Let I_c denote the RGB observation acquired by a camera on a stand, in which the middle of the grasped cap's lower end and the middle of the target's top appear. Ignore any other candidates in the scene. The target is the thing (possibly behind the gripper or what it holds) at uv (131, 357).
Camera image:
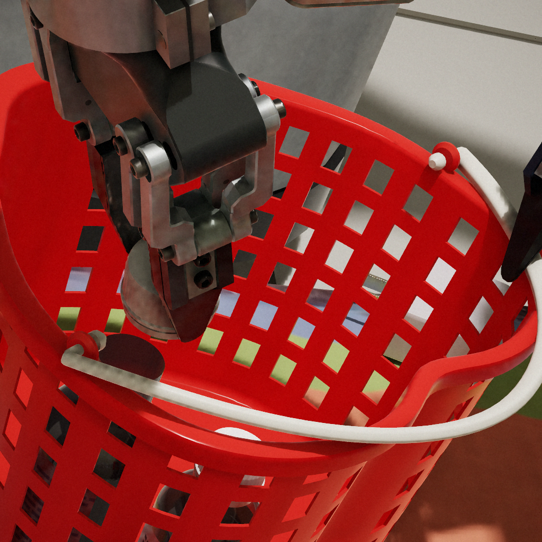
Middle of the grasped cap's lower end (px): (168, 304)
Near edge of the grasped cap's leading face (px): (157, 339)
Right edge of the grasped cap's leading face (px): (214, 316)
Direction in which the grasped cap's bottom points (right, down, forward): [-0.12, 0.67, 0.74]
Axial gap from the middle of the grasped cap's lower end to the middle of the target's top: 18.7 mm
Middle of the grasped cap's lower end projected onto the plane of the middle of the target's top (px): (151, 349)
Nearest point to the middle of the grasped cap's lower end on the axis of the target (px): (148, 311)

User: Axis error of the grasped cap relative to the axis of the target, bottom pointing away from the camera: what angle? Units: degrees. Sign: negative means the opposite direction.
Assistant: 13

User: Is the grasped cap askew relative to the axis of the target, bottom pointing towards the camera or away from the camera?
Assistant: Away

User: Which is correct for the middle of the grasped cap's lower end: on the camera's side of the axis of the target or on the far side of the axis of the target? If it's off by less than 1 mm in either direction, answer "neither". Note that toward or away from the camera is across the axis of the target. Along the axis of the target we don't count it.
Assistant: Far side

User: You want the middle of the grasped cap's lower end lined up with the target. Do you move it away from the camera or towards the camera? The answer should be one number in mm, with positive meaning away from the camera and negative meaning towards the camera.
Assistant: -7.0

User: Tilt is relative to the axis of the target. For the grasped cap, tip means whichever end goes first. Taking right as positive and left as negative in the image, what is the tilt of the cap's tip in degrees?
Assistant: 9°
